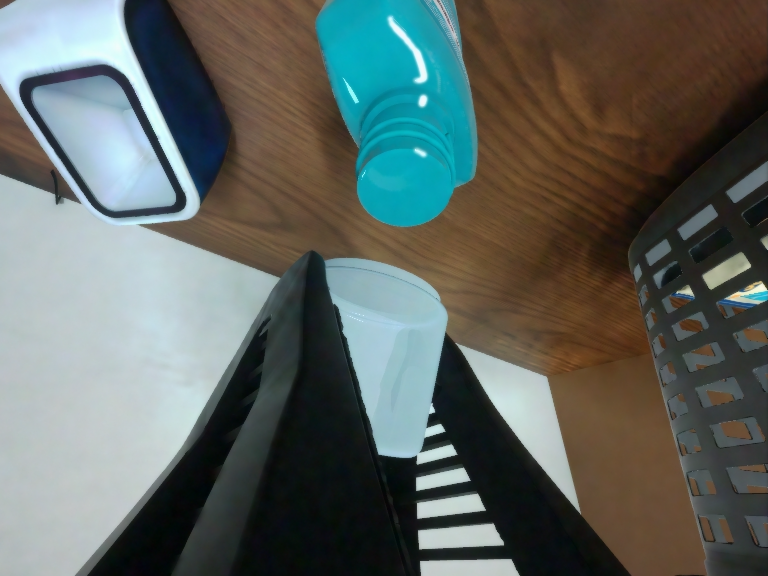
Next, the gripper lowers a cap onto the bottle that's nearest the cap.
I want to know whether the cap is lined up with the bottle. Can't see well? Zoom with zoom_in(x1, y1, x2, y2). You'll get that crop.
zoom_in(180, 100, 550, 470)
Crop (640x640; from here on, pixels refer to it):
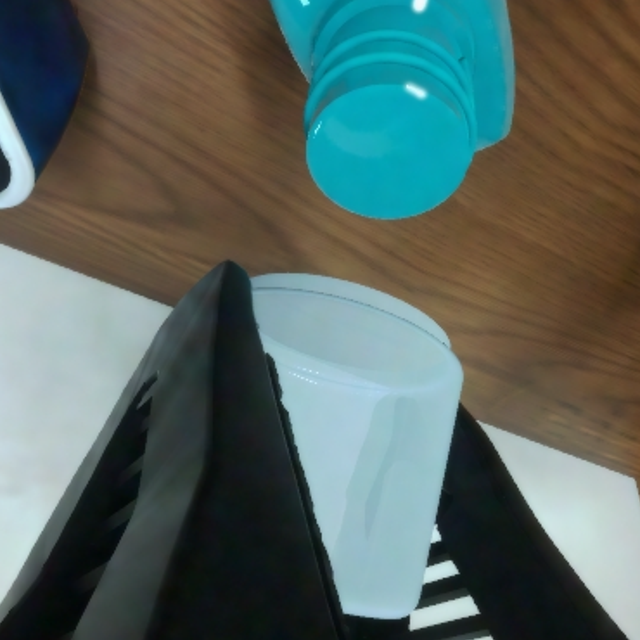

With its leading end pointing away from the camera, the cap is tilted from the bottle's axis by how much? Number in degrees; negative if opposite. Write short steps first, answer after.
If it were straight, the cap would be seen about 56° from end-on
It's seen about 69° from end-on
Its tail end leans 69 - 56 = 13° farther from the camera, so its leading end points closer to the camera
Final answer: -13

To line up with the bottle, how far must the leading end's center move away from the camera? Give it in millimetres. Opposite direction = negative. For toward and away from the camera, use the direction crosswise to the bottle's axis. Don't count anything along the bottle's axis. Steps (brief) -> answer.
Leading end at (340, 329), bottle at (386, 163)
Gap along the axis ≈ 29.7 mm
Pushed straight on, it lands at (355, 183)
Its miss has a component of 21.7 px farther from the camera
Scale that way ≈ 4.85 px/mm
Offset = 21.7 / 4.85 = 4.5 mm
Final answer: -4.5

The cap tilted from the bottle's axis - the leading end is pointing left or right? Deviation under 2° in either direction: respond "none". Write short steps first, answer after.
Leading end at (340, 329)
10 mm back along its center line: (321, 399)
If it were straight, that would be at (333, 395)
The difference has a component of 12.1 px left
At about 7.81 px/mm, that's 12.1 / 7.81 = 1.5 mm
Its tail end leans asin(1.5 / 10) = 9° that way, so its leading end points right
Final answer: right

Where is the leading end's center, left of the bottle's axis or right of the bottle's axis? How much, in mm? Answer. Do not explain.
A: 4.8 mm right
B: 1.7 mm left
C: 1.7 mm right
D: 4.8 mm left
D

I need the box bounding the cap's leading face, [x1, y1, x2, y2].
[233, 273, 450, 371]

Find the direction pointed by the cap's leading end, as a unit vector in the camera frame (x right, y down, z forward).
[0.23, -0.90, 0.38]

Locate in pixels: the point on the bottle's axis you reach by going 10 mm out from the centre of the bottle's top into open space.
(384, 207)
